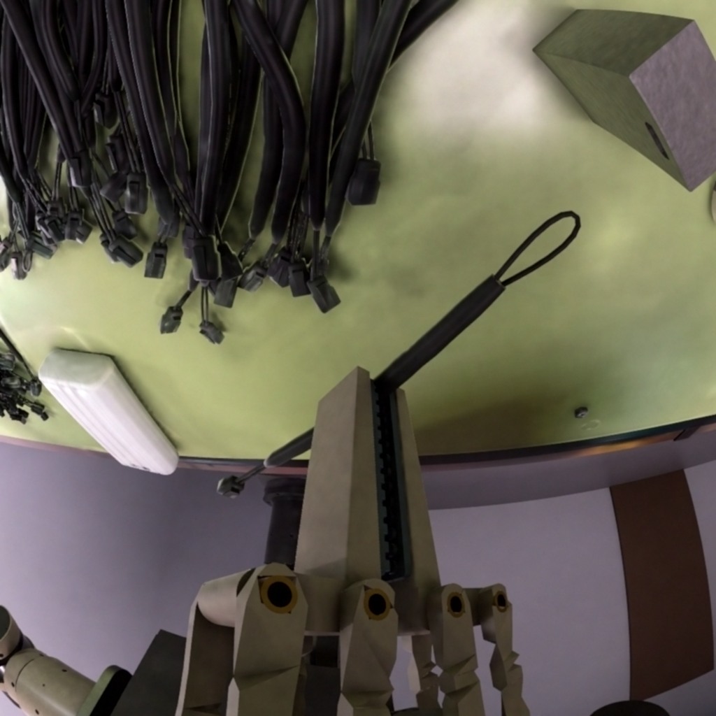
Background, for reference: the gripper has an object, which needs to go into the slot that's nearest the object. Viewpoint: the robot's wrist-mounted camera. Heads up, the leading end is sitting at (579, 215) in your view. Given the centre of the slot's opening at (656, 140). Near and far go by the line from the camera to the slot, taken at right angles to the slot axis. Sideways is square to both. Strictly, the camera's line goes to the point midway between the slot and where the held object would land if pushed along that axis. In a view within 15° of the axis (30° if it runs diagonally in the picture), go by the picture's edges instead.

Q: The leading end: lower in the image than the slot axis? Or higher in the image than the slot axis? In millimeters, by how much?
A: 1.6 mm lower
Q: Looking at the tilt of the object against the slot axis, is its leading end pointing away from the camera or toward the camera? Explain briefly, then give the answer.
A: If it were straight, the object would be seen about 90° from end-on
It's seen about 80° from end-on
Its back end leans 90 - 80 = 10° toward the camera, so its leading end points away from the camera
Answer: away
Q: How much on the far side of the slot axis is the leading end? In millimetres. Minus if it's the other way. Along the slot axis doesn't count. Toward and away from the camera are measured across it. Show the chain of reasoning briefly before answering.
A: Leading end at (579, 215), slot at (656, 140)
Gap along the axis ≈ 28.4 mm
Pushed straight in, it lands at (664, 143)
Its miss has a component of 4.3 px toward the camera
Scale that way ≈ 1.16 px/mm
Offset = 4.3 / 1.16 = 3.7 mm
Answer: -3.7
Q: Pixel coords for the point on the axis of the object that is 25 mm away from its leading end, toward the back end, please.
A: (500, 280)
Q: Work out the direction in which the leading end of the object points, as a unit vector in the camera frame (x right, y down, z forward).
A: [0.65, -0.55, -0.52]
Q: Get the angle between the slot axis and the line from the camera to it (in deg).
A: 73
